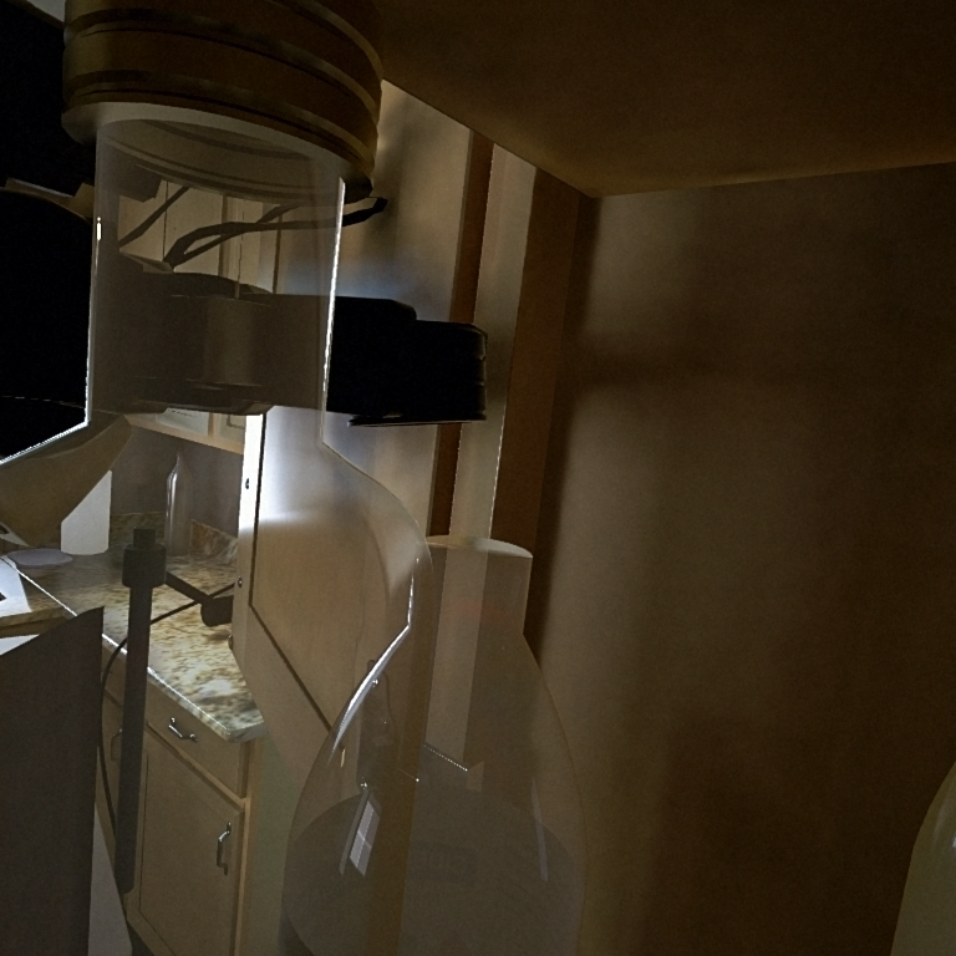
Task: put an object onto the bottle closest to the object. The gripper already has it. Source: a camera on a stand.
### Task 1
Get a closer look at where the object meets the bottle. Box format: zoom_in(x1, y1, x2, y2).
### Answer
zoom_in(140, 290, 570, 720)
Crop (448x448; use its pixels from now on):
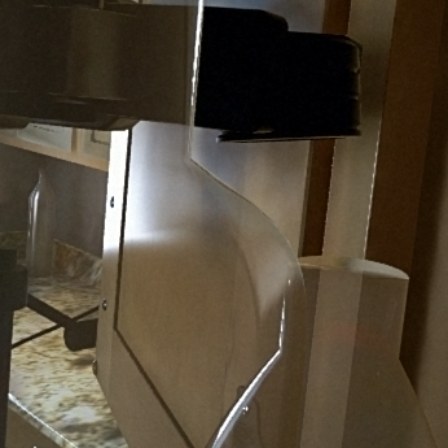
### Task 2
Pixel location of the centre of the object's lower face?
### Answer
(290, 140)
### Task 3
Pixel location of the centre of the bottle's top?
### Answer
(348, 270)
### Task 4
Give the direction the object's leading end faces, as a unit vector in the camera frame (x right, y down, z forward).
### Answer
[0.04, 1.00, 0.07]
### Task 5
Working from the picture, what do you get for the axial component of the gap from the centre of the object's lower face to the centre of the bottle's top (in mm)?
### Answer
24.8 mm
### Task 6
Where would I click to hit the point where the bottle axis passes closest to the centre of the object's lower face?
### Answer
(362, 149)
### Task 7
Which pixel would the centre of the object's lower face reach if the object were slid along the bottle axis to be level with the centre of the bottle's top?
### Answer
(278, 258)
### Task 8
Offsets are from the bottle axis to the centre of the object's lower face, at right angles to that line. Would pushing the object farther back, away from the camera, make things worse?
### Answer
Yes
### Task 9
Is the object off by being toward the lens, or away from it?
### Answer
Away from the lens, 4.6 mm.
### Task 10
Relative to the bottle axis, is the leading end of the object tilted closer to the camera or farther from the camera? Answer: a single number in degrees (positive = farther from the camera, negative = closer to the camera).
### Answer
-4
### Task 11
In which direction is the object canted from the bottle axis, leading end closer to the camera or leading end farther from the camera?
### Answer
Closer
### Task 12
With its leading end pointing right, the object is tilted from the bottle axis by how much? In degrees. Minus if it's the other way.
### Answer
9
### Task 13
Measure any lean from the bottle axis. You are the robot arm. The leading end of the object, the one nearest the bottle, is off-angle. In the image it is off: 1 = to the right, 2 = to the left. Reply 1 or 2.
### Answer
1
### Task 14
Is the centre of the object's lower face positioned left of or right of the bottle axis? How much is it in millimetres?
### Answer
Left, 14.7 mm
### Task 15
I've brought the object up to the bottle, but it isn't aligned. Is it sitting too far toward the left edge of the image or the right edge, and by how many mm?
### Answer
The left edge, 14.7 mm
